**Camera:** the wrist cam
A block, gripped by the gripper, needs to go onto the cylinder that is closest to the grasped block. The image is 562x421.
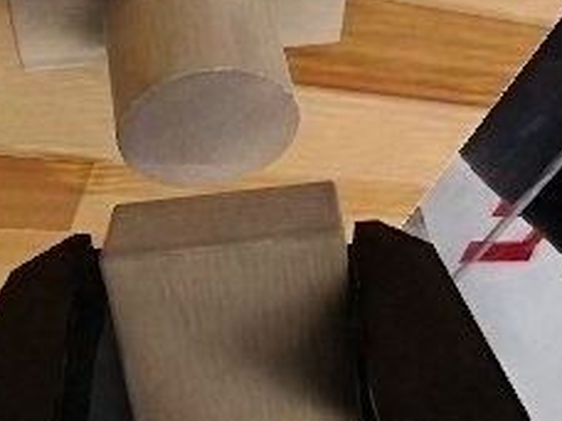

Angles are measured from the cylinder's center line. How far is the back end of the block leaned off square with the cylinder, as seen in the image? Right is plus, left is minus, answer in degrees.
-6°
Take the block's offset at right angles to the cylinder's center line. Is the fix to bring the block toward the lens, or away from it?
Away from the lens, 2.4 mm.
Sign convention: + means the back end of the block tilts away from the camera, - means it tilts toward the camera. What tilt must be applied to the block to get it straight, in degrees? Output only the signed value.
+29
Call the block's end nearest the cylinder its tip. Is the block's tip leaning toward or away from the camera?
It's leaning away from the camera.
